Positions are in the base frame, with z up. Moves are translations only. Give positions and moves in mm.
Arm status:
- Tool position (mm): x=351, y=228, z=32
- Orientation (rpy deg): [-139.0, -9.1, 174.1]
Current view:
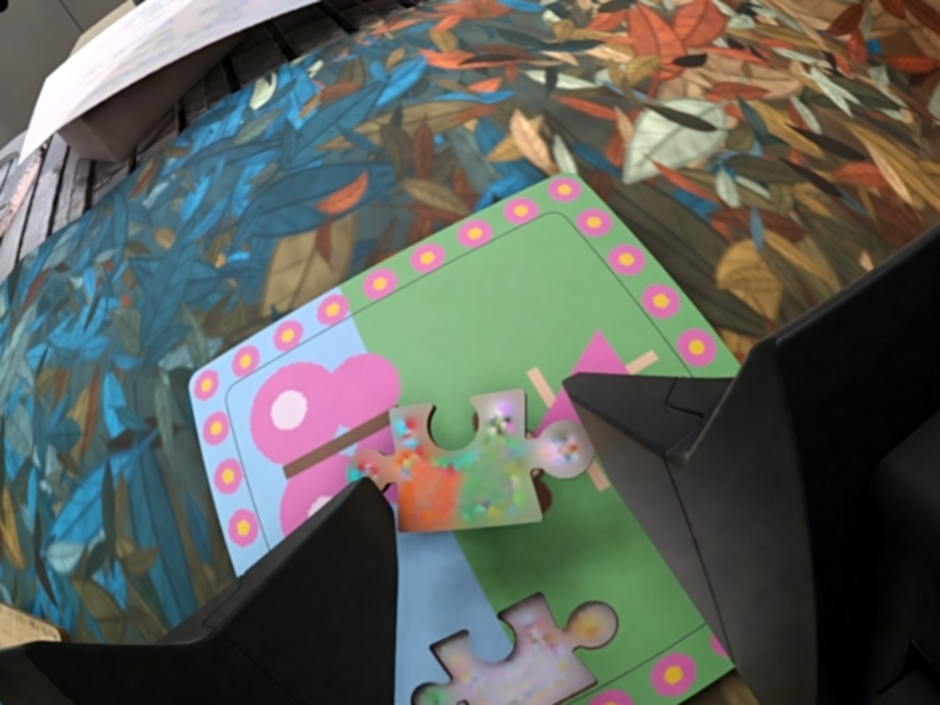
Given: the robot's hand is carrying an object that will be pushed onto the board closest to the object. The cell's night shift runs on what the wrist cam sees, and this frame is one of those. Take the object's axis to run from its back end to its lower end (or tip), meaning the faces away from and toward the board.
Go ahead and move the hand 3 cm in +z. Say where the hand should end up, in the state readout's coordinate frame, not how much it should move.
x=351, y=228, z=62
